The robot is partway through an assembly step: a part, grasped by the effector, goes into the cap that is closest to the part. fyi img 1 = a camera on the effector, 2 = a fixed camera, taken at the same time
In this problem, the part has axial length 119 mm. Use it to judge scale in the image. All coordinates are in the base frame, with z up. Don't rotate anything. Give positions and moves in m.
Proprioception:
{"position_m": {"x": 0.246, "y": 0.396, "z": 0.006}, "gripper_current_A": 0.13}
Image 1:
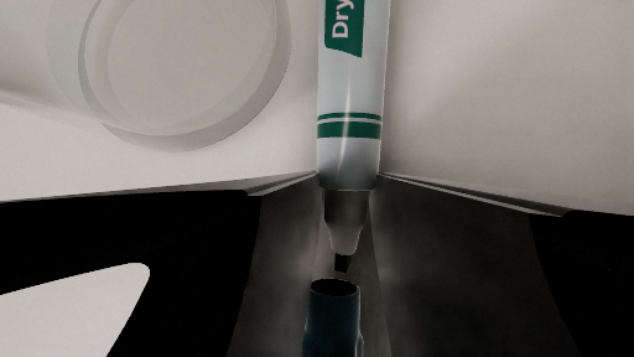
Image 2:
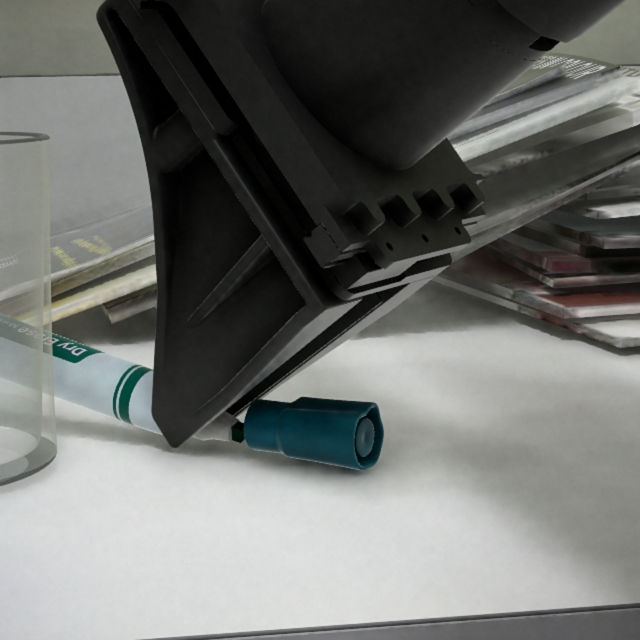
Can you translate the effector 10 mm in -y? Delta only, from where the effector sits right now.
{"x": 0.000, "y": -0.010, "z": 0.000}
